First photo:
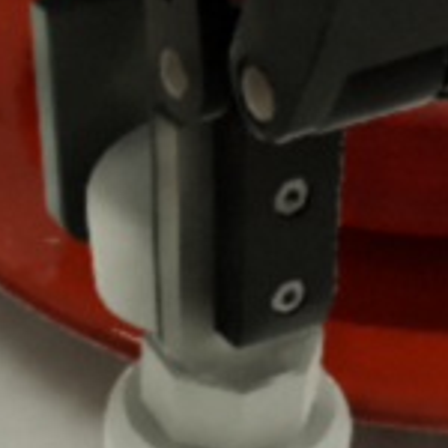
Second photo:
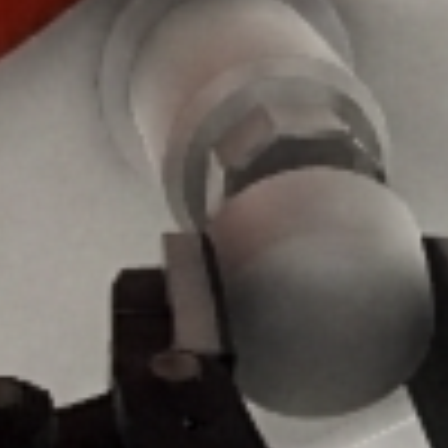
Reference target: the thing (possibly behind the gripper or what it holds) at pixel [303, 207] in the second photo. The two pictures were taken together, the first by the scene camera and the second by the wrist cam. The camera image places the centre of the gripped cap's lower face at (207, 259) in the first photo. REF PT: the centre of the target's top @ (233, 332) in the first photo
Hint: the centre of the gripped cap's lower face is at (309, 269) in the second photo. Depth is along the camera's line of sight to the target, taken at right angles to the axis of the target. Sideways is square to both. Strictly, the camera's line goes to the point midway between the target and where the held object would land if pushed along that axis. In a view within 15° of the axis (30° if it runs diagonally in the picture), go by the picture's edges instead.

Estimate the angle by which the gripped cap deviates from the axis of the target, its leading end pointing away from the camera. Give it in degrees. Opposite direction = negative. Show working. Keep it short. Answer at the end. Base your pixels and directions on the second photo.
Leading end at (309, 269)
10 mm back along its center line: (319, 312)
If it were straight, that would be at (326, 301)
The difference has a component of 6.5 px farther from the camera
At about 6.61 px/mm, that's 6.5 / 6.61 = 1.0 mm
Its back end leans asin(1.0 / 10) = 6° that way, so its leading end points closer to the camera
Answer: -6

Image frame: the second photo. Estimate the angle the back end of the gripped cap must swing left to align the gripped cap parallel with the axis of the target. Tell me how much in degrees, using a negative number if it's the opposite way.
-9

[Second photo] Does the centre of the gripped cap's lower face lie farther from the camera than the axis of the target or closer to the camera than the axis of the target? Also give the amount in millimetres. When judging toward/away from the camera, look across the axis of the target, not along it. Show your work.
The second photo: leading end at (309, 269), target at (303, 207)
The first photo: leading end at (207, 259), target at (233, 332)
Let g be the gap along the axis, d the offset away from the second photo's camera, and s the offset to the right in the second photo
s ≈ -3.6 mm
In the second photo it looks 7.7 mm out along the axis: 0.44 g + 0.9 d + 0.02 s = 7.7
In the first photo it looks 10.1 mm out along the axis: 0.76 g - 0.58 d - 0.28 s = 10.1
Solving: g = 13.5 mm, d = 2.0 mm
Answer: Farther, 2.0 mm

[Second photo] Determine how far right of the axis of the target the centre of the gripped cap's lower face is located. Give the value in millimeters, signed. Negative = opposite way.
-3.6

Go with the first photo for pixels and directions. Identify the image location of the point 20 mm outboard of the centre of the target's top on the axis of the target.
(240, 222)

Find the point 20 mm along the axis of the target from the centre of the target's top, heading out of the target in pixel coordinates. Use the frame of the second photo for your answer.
(337, 264)

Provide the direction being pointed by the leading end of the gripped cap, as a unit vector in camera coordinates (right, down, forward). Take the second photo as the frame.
[0.04, -0.53, 0.85]

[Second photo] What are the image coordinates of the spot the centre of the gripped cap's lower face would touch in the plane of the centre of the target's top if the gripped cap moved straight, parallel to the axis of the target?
(288, 230)

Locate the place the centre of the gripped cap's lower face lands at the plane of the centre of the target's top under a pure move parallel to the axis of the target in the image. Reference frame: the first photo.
(204, 332)
